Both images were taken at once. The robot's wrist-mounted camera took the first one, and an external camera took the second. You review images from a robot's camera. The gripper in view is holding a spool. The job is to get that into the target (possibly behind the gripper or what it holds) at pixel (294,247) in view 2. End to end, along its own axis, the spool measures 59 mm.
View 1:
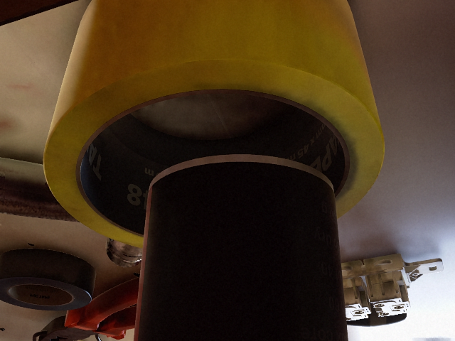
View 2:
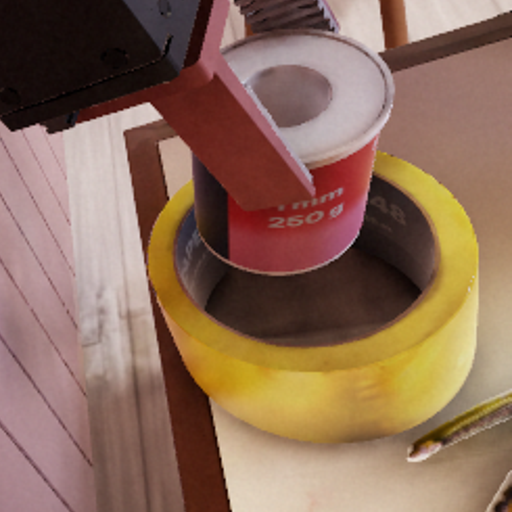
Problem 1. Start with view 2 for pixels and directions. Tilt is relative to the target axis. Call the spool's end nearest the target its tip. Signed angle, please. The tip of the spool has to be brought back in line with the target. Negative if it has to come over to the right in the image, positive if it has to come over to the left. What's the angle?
-9°
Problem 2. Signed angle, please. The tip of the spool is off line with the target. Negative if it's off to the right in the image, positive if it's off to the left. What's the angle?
9°
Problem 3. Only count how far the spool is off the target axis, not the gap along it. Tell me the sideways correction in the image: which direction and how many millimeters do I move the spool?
Right, 3.2 mm
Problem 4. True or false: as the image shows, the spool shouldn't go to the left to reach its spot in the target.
True
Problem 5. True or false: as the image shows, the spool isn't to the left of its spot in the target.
False
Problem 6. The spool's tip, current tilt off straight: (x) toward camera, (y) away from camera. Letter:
y
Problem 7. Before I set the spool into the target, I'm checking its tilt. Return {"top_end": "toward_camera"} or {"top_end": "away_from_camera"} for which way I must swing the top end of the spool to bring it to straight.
{"top_end": "away_from_camera"}
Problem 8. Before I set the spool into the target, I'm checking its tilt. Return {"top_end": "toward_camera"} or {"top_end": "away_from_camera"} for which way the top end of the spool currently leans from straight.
{"top_end": "toward_camera"}
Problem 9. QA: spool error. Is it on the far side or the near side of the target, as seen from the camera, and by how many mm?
Far side, 10.3 mm
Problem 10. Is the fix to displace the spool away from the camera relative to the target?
No
